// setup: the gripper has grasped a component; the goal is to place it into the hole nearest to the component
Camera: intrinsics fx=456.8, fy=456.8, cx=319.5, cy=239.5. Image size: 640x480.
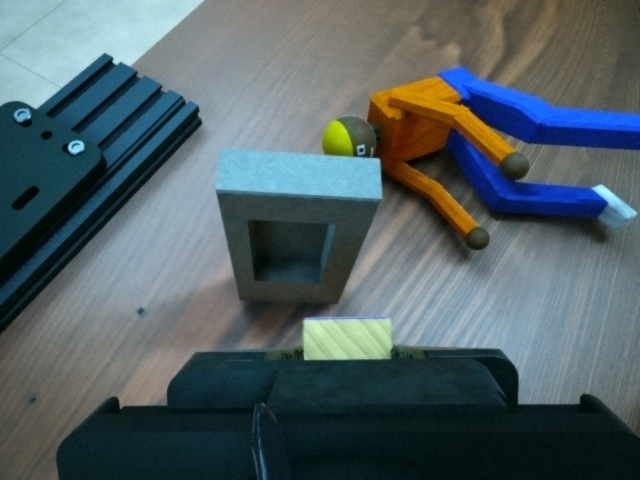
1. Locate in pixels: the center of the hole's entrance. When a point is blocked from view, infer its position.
(289, 256)
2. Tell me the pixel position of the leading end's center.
(348, 336)
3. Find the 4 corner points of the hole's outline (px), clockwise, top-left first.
(247, 219), (336, 224), (320, 283), (254, 280)
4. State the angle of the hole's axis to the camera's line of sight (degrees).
67
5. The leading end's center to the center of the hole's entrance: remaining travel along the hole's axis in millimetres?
33 mm
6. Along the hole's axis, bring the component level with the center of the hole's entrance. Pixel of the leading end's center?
(347, 264)
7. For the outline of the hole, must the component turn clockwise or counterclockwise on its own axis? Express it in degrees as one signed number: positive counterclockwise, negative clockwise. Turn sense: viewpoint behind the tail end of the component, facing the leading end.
-10
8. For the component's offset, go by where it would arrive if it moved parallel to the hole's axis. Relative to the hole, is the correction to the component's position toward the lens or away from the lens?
Toward the lens
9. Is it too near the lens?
No
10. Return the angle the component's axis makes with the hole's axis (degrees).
1
